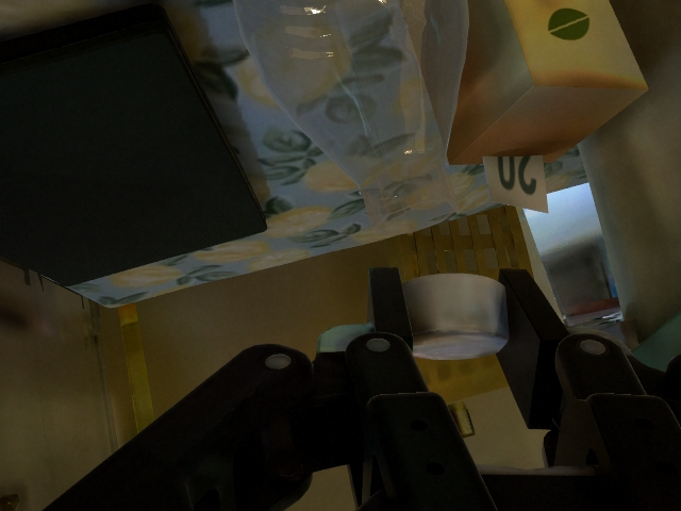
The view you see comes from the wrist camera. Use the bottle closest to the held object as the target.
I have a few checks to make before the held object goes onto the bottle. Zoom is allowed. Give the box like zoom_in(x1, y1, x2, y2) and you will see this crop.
zoom_in(350, 200, 580, 430)
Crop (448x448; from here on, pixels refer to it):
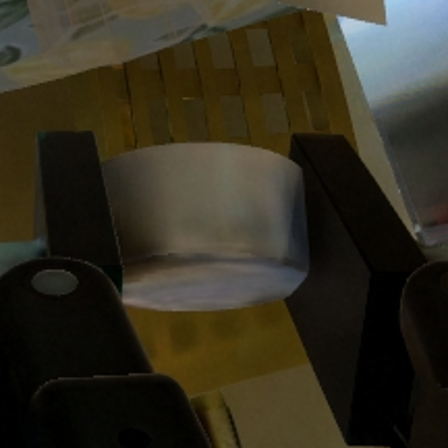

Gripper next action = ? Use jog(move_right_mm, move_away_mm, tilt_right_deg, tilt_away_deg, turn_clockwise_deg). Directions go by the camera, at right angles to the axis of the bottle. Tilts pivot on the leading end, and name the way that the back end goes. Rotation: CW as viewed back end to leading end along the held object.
jog(-2.5, -0.5, 13, 8, 0)

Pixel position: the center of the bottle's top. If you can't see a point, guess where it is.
(127, 35)

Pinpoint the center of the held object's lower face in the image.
(191, 178)

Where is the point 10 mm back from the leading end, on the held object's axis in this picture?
(195, 254)

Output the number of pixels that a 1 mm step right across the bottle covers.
7.7

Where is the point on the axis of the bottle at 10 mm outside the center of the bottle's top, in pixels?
(148, 106)

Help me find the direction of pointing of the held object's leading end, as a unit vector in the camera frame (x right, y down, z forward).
[0.01, -0.93, 0.38]

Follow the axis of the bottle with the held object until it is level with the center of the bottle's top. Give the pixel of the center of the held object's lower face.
(146, 30)

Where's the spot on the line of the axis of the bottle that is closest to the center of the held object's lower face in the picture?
(171, 183)

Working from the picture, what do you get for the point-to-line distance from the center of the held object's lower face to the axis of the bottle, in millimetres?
3
